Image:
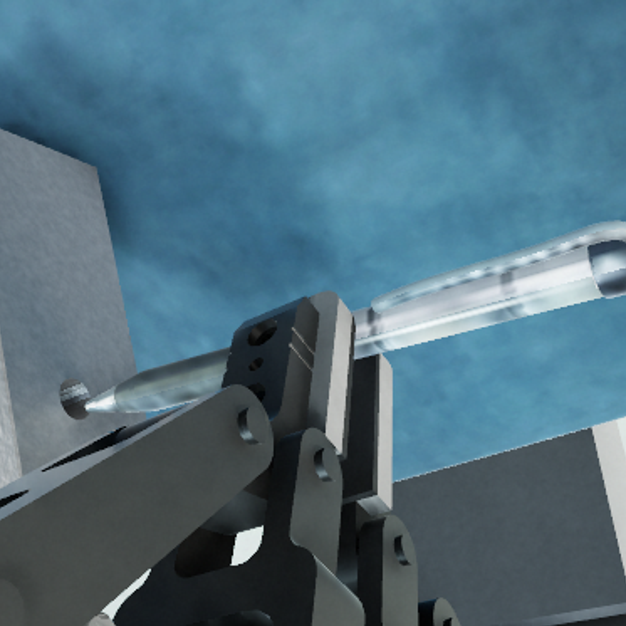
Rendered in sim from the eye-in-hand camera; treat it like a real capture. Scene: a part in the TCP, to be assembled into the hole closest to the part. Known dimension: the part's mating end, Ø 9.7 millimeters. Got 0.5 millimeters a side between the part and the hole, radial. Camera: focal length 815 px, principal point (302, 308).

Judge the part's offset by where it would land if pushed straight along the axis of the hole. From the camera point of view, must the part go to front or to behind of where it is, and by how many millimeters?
To front, 2.1 mm
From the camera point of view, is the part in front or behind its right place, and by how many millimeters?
Behind, 2.1 mm
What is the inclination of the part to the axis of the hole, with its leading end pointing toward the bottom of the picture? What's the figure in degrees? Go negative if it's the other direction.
-4
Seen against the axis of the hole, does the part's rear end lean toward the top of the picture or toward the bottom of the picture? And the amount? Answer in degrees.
4° down
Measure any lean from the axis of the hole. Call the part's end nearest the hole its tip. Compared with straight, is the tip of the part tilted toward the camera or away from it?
The tip is tilted 8° away from the camera.
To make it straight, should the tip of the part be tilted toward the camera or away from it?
The tip should be tilted 8° toward the camera.
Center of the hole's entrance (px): (75, 399)
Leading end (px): (89, 406)
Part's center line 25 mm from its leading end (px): (163, 386)
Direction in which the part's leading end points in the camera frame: [-0.82, 0.25, 0.52]
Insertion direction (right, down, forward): [-0.86, 0.33, 0.40]
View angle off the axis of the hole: 50°
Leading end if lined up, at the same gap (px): (79, 397)
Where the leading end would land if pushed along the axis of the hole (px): (85, 408)
